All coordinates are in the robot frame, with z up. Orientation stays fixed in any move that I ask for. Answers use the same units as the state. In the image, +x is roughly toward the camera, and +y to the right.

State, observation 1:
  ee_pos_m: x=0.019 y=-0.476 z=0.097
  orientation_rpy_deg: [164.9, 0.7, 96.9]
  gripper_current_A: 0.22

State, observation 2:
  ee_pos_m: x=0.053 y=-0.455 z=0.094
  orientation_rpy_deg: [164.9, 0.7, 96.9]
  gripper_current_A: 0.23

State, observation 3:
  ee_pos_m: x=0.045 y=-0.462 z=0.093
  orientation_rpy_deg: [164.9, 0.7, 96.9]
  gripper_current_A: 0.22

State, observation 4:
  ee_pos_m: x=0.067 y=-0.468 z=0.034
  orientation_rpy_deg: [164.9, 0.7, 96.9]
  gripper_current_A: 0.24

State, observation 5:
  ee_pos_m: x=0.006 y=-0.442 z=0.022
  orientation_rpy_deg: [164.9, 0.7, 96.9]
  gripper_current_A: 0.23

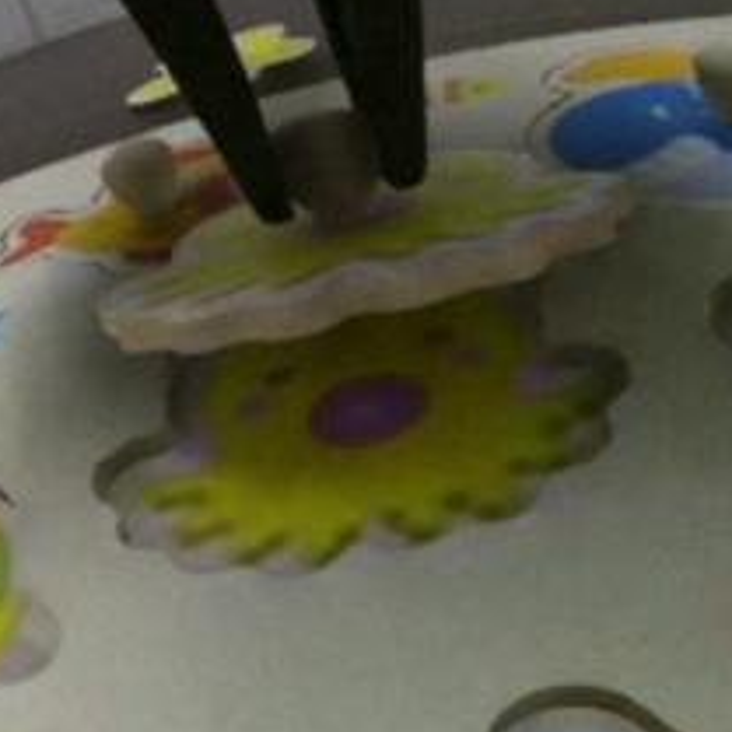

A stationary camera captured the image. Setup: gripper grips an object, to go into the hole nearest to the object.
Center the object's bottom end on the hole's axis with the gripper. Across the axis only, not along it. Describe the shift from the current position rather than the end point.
x=0.011 y=-0.005 z=0.000
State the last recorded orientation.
[164.9, 0.7, 96.9]
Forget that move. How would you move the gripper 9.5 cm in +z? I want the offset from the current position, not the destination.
x=0.000 y=0.000 z=0.095
